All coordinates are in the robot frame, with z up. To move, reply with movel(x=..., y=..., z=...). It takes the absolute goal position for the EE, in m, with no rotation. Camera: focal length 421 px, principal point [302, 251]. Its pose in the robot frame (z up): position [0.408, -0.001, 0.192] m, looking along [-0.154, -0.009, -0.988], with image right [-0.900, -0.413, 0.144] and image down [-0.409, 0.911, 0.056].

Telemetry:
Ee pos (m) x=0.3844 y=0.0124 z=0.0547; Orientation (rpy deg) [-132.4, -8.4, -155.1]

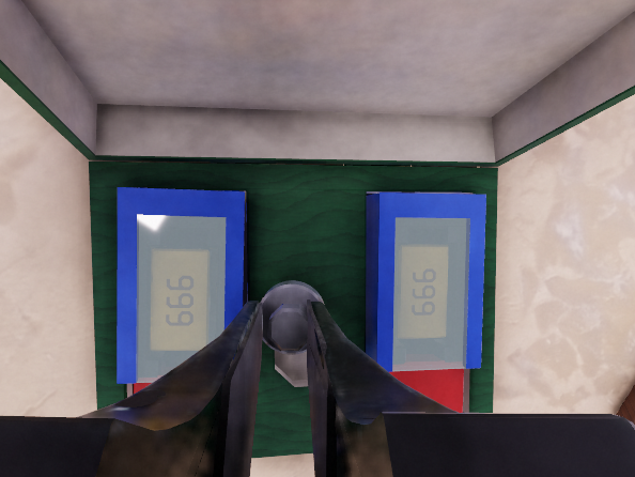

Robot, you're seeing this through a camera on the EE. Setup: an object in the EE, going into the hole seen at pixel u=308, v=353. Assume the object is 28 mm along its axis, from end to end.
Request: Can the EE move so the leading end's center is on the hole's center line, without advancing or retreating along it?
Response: movel(x=0.3682, y=0.0274, z=0.0547)
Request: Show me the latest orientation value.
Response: [-132.4, -8.4, -155.1]
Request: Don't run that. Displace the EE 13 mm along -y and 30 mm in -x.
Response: movel(x=0.3544, y=-0.0006, z=0.0547)
